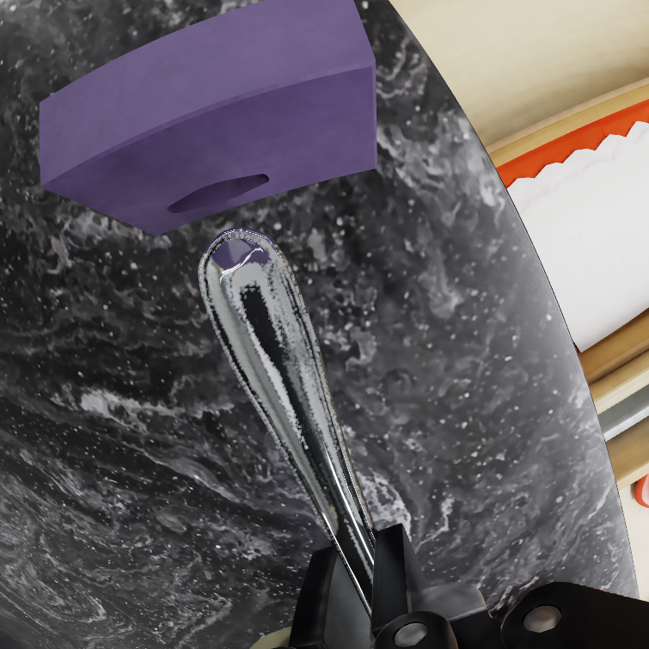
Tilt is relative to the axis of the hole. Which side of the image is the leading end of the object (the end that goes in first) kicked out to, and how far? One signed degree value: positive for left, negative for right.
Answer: 8.7°

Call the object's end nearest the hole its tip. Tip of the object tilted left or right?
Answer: Left

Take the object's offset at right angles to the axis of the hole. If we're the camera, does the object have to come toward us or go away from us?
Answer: toward us

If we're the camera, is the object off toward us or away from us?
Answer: away from us

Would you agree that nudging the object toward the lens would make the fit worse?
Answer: No
